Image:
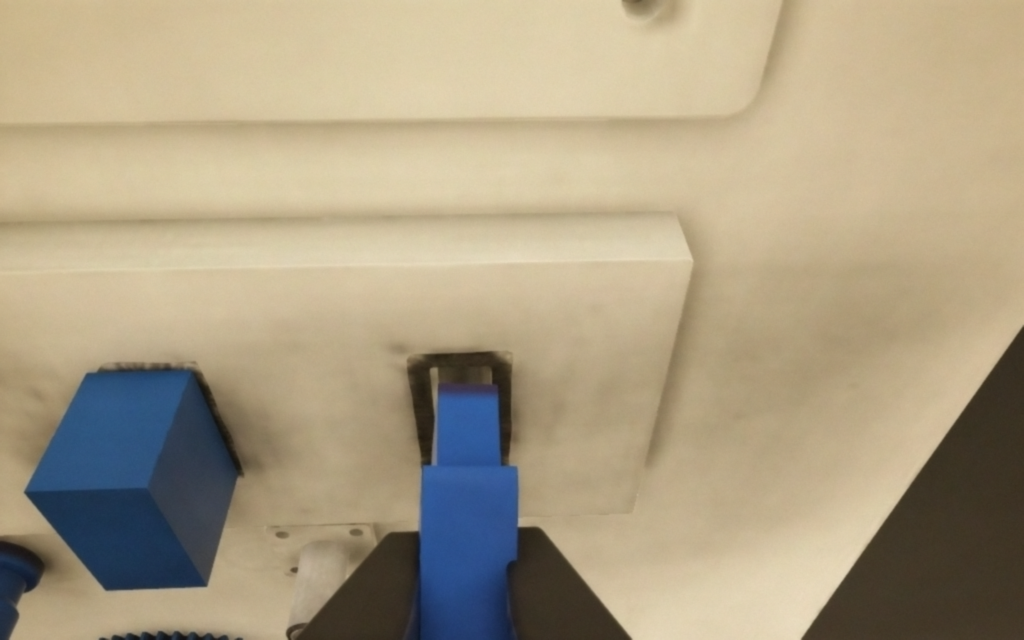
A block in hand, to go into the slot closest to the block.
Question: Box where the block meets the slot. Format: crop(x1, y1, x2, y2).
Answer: crop(140, 70, 710, 640)
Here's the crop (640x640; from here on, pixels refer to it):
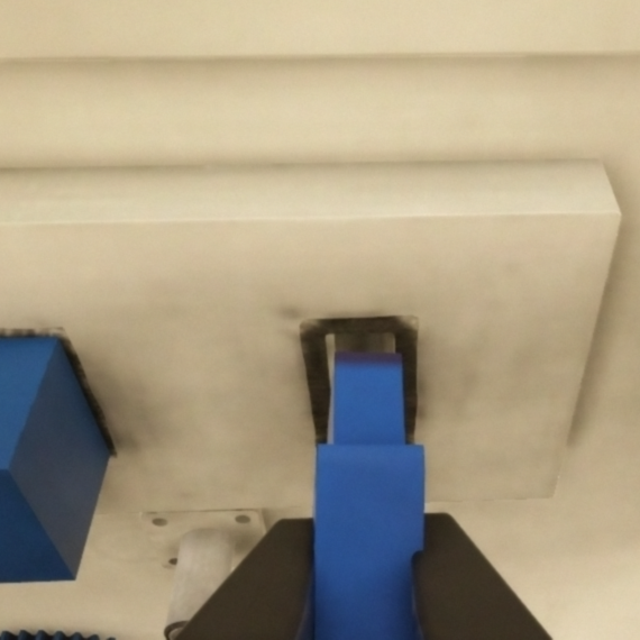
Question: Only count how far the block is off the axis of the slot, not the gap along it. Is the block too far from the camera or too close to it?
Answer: Too close to the camera, by 4.7 mm.
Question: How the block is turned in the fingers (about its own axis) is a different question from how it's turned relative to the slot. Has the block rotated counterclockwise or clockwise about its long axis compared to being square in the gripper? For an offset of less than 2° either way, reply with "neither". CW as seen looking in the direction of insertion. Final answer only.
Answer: clockwise
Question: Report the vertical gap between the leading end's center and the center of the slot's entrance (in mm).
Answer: 4.2 mm
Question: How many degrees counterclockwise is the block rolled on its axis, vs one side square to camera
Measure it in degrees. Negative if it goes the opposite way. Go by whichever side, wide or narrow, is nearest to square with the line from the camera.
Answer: -4
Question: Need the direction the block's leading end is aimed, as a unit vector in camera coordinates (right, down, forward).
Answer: [-0.05, -0.83, 0.56]
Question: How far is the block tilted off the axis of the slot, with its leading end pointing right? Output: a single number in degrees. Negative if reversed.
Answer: -1
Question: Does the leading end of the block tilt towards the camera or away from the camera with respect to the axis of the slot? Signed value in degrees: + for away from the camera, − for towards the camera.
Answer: -12
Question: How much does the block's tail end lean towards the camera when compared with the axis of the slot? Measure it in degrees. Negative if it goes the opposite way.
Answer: -12
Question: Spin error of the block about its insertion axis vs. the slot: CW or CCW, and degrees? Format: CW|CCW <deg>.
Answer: CW 6
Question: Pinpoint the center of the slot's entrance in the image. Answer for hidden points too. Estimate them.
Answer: [362, 391]
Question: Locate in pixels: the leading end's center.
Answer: [361, 395]
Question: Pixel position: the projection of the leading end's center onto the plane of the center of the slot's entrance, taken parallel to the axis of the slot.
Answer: [361, 364]
